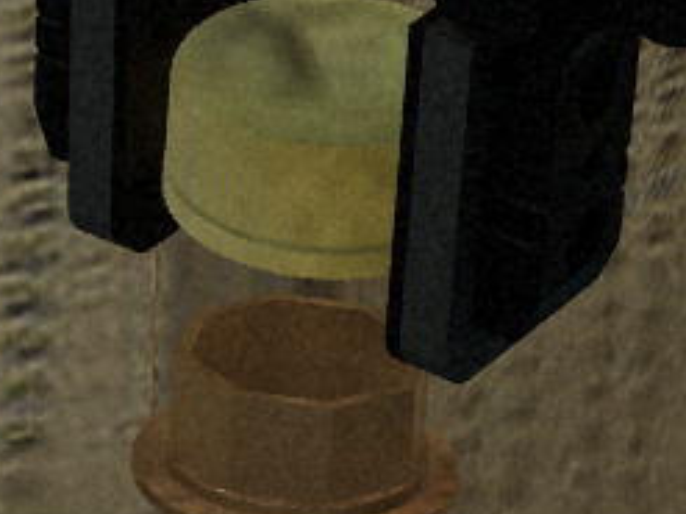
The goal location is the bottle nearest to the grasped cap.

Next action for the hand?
Tilt the grasped cap's upper end 7 degrees away from the viewer, pivoting on its lower end. Then slide it straight on.
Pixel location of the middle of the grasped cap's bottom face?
(323,194)
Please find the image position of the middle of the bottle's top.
(303,349)
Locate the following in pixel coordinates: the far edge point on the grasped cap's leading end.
(329,112)
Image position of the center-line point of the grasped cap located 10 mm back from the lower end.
(329,103)
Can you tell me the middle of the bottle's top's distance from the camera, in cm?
55.0 cm
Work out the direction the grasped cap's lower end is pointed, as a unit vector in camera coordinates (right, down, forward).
[-0.02, 0.86, 0.52]
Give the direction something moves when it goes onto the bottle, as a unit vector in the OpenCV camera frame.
[-0.04, 0.91, 0.41]
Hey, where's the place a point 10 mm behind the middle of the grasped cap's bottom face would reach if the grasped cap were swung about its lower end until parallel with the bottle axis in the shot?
(331,97)
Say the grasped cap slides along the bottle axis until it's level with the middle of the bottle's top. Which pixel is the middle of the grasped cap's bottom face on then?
(311,349)
